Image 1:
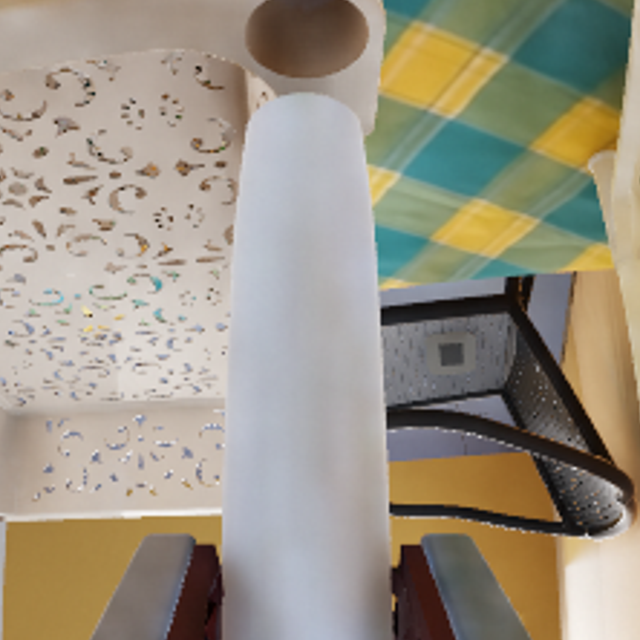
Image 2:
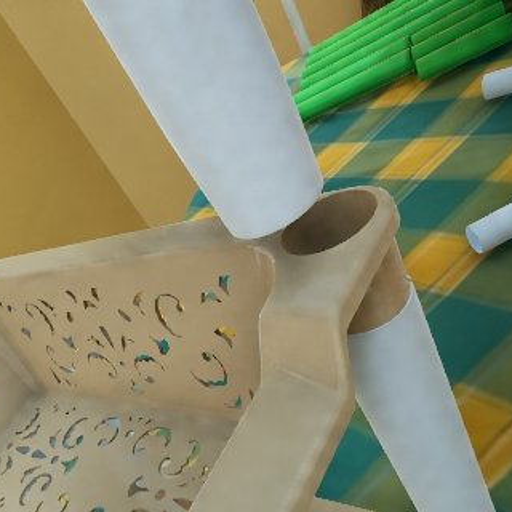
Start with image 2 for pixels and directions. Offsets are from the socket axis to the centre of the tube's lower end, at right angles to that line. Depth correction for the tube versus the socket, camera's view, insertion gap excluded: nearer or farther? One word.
farther

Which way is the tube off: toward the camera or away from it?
Toward the camera, 6.7 mm.

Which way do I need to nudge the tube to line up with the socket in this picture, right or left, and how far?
Right, 5.7 mm

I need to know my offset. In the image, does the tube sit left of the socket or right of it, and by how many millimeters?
Left of it, 5.7 mm
